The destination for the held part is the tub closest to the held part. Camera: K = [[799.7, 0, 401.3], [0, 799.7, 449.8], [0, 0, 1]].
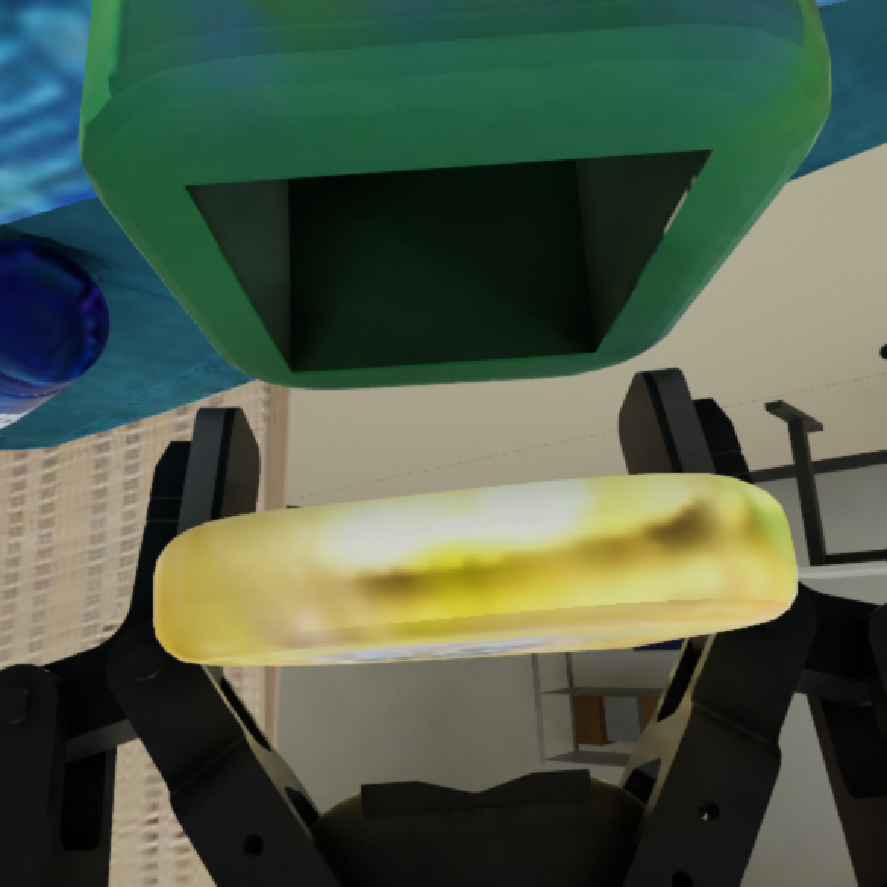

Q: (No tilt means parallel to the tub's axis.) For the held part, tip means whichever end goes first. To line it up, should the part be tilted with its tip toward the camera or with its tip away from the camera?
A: Tilt it 4° with its tip toward the camera.

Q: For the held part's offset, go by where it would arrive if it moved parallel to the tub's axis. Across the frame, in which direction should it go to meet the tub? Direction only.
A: right

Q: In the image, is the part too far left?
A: Yes

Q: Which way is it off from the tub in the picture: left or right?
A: Left

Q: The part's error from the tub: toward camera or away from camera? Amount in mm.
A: Away from camera, 27.4 mm.

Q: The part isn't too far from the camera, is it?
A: Yes, it is.

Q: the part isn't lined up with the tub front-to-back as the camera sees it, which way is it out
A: back, away from the camera
